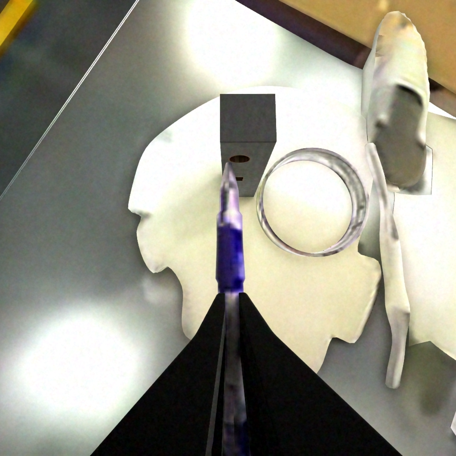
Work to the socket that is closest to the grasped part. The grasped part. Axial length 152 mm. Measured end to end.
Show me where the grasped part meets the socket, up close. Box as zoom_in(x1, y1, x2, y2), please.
zoom_in(170, 120, 280, 230)
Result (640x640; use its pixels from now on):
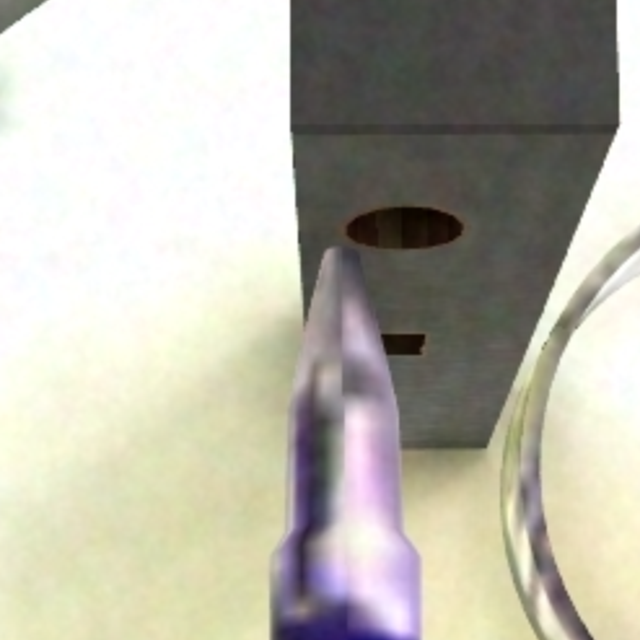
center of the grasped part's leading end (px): (340, 252)
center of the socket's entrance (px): (404, 230)
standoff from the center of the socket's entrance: 0.4 cm
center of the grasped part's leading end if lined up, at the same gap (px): (404, 269)
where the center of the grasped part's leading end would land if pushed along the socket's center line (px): (340, 212)
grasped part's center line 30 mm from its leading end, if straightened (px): (343, 609)
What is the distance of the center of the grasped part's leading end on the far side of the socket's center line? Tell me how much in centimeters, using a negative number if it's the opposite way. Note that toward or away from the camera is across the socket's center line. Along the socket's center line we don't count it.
-0.4
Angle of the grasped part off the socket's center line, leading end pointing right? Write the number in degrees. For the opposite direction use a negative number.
-1
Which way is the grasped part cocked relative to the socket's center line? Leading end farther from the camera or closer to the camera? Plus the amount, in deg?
farther, 3°
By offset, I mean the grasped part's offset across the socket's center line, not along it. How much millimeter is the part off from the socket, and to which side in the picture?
5 mm to the left
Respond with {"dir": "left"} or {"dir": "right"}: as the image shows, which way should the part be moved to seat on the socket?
{"dir": "right"}
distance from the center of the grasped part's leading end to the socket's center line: 0.7 cm
